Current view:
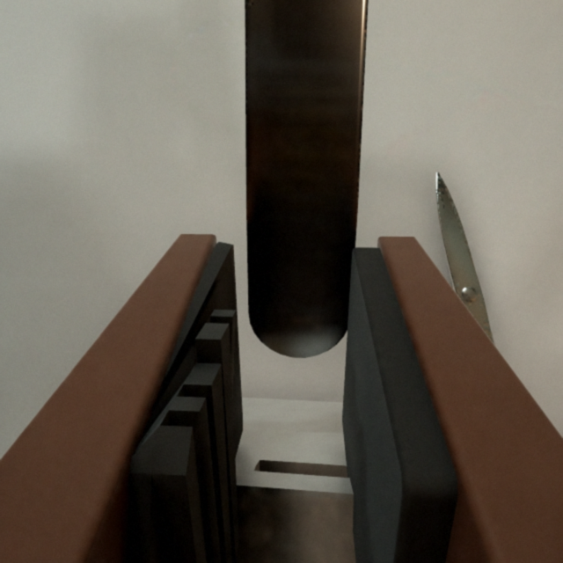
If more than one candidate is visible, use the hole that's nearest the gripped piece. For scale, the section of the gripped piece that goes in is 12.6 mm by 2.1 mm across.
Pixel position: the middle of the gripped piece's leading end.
(298, 353)
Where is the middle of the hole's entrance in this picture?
(315, 469)
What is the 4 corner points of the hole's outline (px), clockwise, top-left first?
(259, 459), (377, 467), (377, 480), (252, 470)
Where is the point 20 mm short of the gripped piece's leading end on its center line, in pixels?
(302, 202)
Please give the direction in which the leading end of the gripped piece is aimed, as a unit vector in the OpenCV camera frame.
[0.00, 0.90, 0.43]
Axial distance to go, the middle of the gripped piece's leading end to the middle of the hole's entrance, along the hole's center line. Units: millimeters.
12 mm
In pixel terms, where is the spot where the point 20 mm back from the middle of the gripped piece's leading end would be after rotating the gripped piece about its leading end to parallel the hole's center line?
(300, 196)
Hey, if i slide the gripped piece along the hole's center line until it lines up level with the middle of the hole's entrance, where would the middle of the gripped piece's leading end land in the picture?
(297, 449)
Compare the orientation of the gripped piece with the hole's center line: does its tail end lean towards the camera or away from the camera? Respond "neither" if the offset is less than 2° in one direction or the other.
towards
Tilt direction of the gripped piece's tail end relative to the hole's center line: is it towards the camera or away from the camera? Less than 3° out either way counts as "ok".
towards
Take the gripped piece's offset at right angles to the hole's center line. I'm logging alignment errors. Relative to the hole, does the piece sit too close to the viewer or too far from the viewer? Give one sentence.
It sits too far from the viewer.
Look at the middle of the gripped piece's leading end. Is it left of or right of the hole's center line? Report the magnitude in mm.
2 mm left
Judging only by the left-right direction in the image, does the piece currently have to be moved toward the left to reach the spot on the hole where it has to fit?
No
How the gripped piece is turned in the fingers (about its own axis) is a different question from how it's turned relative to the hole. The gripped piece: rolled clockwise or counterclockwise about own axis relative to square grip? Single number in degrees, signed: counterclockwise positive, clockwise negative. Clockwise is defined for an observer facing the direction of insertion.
-1
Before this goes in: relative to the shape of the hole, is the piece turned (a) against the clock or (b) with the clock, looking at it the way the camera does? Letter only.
a
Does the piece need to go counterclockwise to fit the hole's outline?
No
